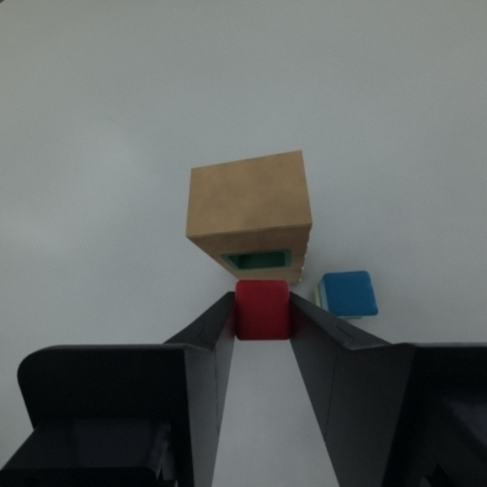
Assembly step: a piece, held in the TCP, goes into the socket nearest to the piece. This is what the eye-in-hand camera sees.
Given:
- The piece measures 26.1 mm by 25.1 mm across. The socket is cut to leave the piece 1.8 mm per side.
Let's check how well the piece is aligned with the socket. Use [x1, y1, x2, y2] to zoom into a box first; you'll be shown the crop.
[190, 230, 320, 360]
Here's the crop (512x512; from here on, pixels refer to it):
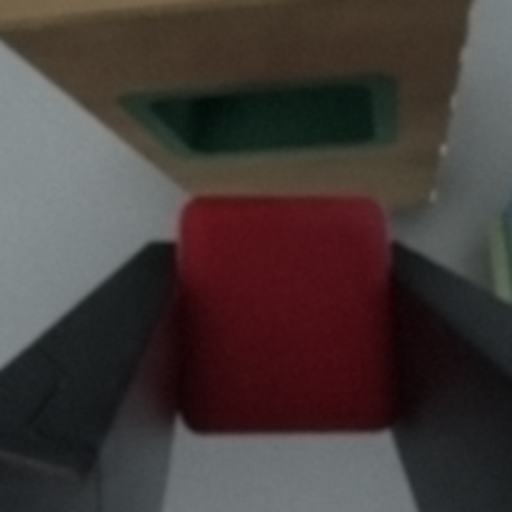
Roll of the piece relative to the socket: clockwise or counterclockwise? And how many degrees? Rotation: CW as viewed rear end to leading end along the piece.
Clockwise, 16 degrees
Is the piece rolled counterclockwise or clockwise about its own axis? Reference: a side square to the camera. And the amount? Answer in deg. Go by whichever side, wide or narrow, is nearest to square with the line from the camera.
Clockwise, 8 degrees
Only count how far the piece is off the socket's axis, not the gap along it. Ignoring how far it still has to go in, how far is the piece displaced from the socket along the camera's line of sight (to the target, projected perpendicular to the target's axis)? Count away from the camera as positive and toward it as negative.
-3.2 mm
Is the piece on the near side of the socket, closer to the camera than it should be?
Yes
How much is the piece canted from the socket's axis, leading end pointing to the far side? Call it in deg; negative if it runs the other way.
-5
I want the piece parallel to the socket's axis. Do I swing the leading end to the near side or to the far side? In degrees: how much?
Far side, 5 degrees
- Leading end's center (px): (271, 203)
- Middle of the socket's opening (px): (269, 123)
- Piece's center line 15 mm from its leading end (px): (274, 322)
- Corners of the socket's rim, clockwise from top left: (141, 100), (370, 82), (375, 142), (194, 154)
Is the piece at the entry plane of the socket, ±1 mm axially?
No
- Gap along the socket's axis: 11.9 mm
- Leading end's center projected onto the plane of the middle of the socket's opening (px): (268, 117)
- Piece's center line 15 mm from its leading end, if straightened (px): (277, 322)
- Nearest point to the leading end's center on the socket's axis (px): (273, 208)
